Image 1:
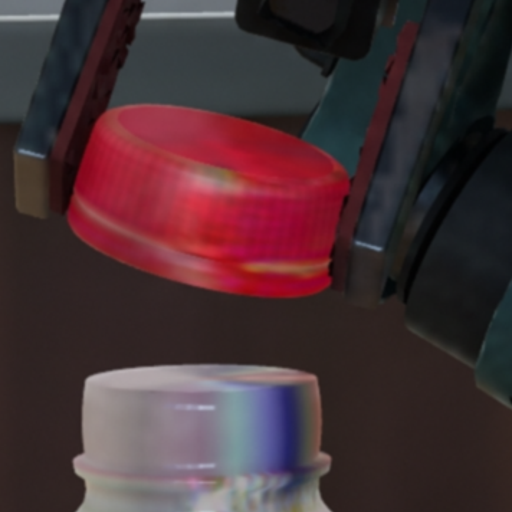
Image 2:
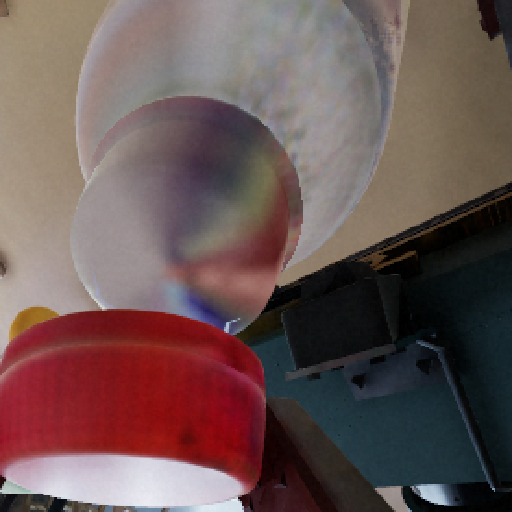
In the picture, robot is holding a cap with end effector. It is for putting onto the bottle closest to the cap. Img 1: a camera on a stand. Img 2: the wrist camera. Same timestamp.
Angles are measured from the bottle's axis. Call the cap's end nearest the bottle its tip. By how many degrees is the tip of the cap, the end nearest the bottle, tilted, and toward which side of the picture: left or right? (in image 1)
14° to the left
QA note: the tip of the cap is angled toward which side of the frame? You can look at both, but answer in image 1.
Left
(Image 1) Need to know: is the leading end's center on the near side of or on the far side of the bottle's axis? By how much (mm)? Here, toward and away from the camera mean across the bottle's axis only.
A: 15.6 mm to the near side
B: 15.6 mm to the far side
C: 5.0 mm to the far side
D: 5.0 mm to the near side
D
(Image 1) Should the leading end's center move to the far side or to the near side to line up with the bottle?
far side
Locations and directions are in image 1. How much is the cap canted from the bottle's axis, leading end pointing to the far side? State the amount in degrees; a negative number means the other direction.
11
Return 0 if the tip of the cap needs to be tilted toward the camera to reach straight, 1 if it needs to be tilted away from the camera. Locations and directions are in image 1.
0
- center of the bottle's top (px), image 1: (201, 378)
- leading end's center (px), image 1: (199, 249)
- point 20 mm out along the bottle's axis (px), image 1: (199, 248)
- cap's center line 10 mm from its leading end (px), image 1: (214, 187)
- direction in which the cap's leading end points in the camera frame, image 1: [-0.22, 0.93, 0.29]
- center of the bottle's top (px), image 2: (166, 272)
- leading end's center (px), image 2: (130, 383)
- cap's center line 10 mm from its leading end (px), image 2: (127, 441)
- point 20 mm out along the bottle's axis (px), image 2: (129, 361)
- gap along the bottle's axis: 20.3 mm
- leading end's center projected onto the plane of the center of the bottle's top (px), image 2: (166, 294)
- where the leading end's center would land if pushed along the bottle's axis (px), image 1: (200, 382)
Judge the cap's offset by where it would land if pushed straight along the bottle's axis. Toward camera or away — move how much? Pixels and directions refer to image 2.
4.8 mm toward the camera.
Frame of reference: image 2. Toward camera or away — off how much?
4.8 mm away from the camera.
